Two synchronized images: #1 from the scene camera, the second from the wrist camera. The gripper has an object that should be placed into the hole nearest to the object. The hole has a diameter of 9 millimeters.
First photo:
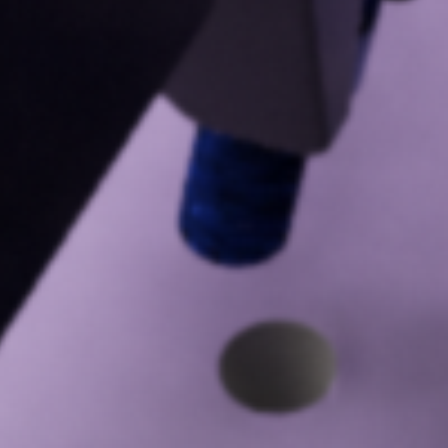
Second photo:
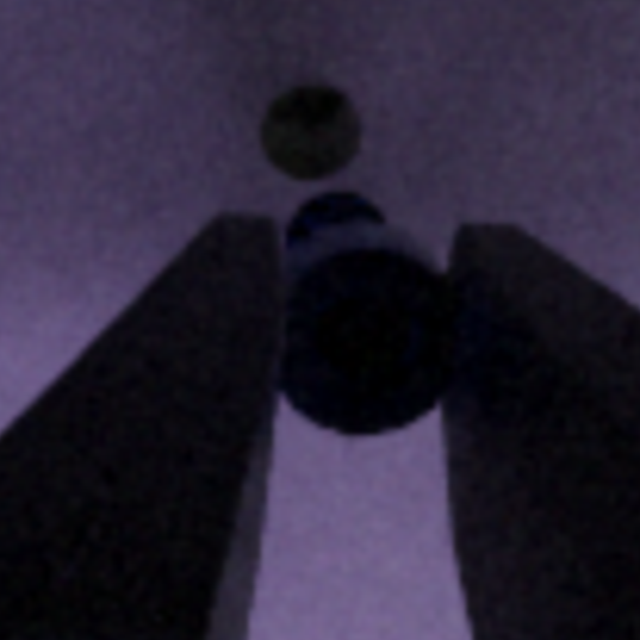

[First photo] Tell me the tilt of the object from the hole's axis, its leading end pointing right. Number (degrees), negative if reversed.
-9.8
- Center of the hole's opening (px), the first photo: (277, 366)
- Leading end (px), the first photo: (233, 226)
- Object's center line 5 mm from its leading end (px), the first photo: (242, 185)
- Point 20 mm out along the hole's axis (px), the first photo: (269, 203)
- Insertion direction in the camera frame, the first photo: [-0.11, 0.59, 0.80]
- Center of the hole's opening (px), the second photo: (311, 133)
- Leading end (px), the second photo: (336, 238)
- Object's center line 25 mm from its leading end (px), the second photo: (357, 330)
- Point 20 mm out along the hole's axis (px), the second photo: (328, 222)
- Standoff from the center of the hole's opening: 17.4 mm
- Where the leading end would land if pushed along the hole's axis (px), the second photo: (321, 160)
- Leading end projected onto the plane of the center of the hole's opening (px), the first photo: (241, 366)
